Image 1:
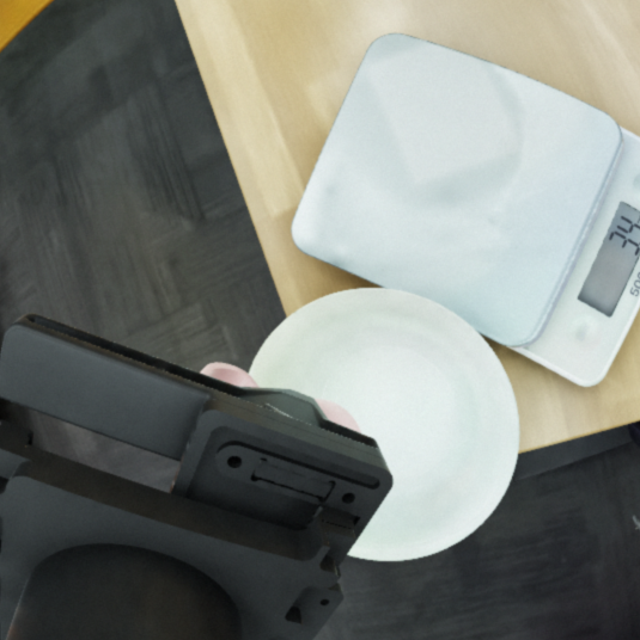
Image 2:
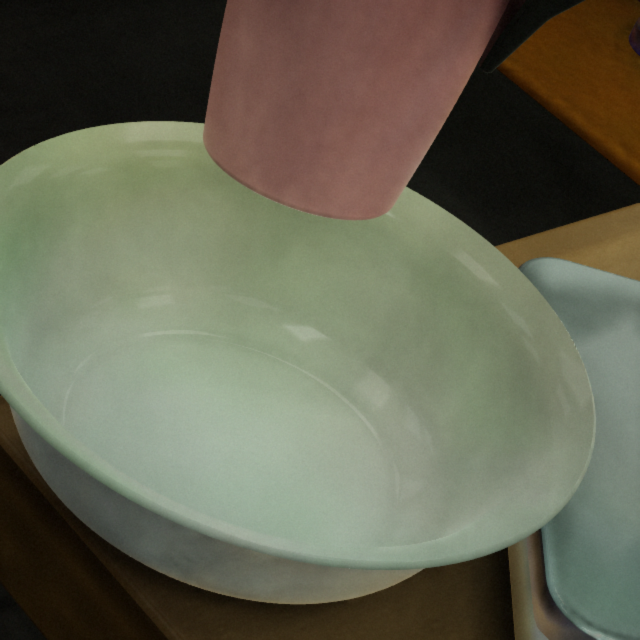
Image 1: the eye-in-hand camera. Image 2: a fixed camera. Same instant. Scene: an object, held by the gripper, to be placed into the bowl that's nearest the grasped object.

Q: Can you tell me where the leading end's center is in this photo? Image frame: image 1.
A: (321, 445)
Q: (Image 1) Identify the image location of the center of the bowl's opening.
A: (372, 435)
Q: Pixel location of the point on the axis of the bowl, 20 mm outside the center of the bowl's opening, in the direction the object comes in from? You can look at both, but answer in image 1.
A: (363, 447)
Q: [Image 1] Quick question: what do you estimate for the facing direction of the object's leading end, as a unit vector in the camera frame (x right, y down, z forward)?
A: [0.43, -0.17, 0.89]
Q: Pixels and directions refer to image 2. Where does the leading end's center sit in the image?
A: (297, 173)
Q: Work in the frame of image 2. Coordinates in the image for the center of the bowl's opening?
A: (284, 316)
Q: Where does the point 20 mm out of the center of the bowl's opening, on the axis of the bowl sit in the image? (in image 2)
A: (310, 251)
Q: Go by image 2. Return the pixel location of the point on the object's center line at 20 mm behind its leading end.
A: (325, 97)
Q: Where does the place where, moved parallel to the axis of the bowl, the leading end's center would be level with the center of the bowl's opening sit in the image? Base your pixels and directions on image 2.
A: (262, 264)
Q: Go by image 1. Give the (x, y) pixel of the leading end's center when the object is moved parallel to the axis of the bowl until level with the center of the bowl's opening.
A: (337, 430)
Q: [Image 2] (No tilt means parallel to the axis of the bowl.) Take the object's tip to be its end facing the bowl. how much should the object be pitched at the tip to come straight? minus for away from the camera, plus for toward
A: -10.5°
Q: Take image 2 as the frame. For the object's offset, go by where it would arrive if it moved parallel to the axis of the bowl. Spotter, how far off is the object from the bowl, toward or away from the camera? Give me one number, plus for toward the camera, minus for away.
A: -17.2 mm
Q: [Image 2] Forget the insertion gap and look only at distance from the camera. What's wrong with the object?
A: Too far from the camera.
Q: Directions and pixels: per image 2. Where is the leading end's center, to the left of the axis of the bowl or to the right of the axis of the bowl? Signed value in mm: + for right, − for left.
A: -9.5
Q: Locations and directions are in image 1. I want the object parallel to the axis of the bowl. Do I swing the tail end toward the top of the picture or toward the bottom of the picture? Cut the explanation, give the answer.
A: Down
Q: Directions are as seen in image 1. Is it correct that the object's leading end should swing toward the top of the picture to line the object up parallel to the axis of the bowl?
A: Yes
